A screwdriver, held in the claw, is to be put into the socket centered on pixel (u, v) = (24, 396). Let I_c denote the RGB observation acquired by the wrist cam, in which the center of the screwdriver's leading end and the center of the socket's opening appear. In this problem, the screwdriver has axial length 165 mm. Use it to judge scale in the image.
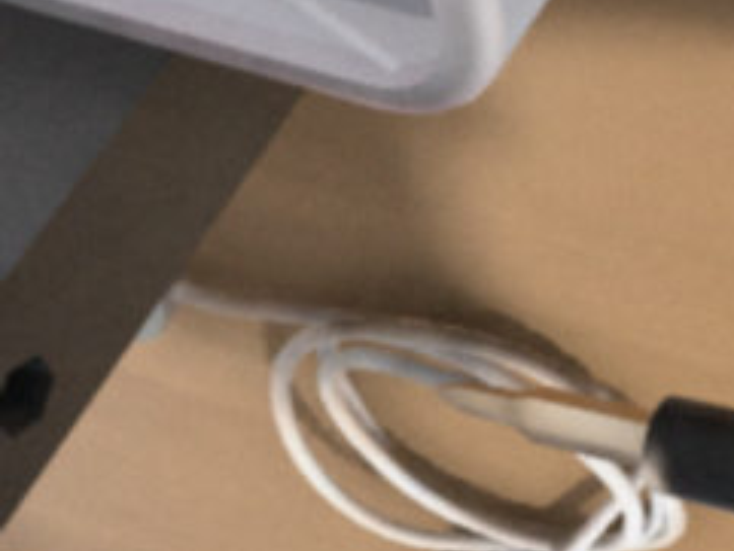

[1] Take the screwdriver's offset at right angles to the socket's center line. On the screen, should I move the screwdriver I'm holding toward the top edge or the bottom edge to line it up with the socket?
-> bottom
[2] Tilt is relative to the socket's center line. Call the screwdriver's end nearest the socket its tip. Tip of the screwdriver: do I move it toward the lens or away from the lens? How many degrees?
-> Toward the lens, 5.3°
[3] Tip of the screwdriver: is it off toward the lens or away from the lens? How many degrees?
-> Away from the lens, 5.3°
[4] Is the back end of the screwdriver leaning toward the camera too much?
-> Yes
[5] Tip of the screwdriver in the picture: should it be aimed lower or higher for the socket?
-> higher
